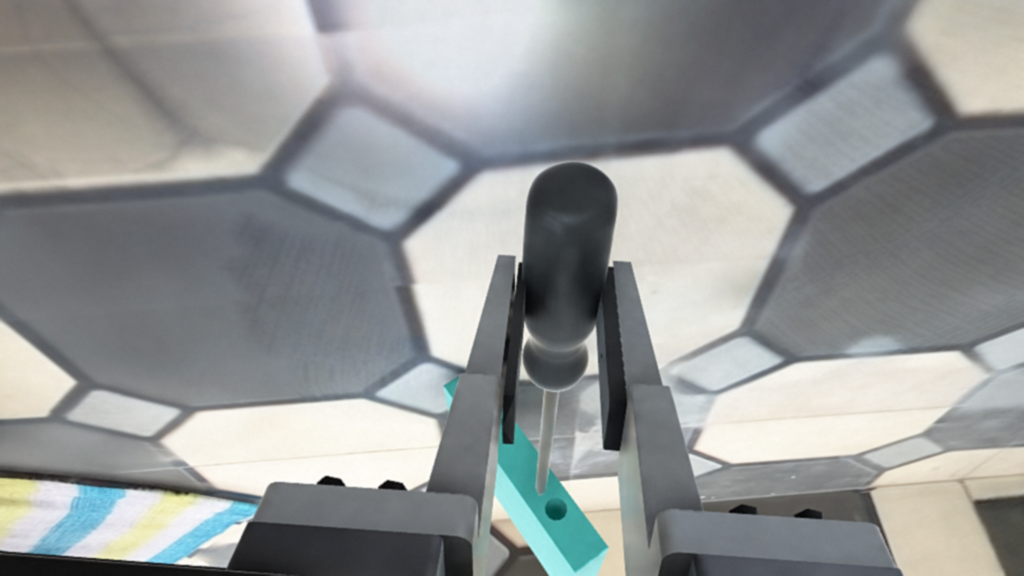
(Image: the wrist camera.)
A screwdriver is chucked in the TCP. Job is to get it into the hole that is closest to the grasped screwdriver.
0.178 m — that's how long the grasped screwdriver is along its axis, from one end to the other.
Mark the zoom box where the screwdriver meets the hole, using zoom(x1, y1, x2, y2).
zoom(480, 476, 580, 576)
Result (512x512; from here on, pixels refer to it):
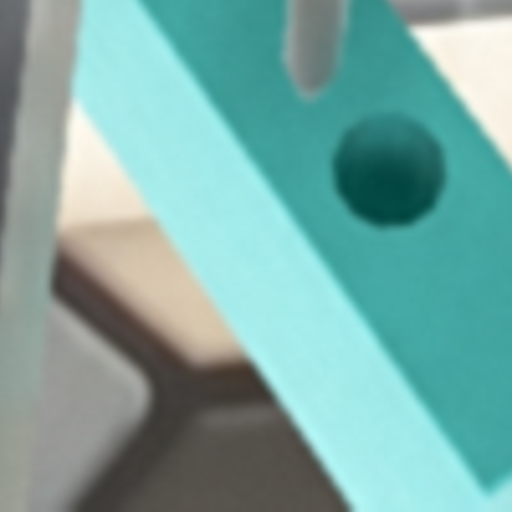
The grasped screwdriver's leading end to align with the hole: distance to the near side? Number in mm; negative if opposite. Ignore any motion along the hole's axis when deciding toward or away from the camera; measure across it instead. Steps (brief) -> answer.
Leading end at (308, 93), hole at (389, 169)
Gap along the axis ≈ 10.7 mm
Pushed straight in, it lands at (305, 135)
Its miss has a component of 22.5 px to the far side
Scale that way ≈ 12.42 px/mm
Offset = 22.5 / 12.42 = 1.8 mm
Final answer: 1.8
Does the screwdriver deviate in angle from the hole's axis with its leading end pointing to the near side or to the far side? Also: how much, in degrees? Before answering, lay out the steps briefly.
If it were straight, the screwdriver would be seen about 18° from end-on
It's seen about 18° from end-on
Its tail end leans 18 - 18 = 0°
Final answer: 0°
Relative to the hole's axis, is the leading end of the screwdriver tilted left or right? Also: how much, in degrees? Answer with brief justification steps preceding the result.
Leading end at (308, 93)
10 mm back along its center line: (313, 50)
If it were straight, that would be at (312, 50)
The difference has a component of 1.2 px right
At about 13.2 px/mm, that's 1.2 / 13.2 = 0.1 mm
Its tail end leans asin(0.1 / 10) = 1° that way, so its leading end points left
Final answer: left, 1°
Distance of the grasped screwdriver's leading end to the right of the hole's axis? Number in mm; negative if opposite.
-7.0
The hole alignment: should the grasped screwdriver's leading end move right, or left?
right
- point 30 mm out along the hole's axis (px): (407, 46)
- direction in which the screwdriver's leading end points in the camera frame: [0.00, 0.57, 0.82]
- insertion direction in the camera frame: [0.01, 0.57, 0.82]
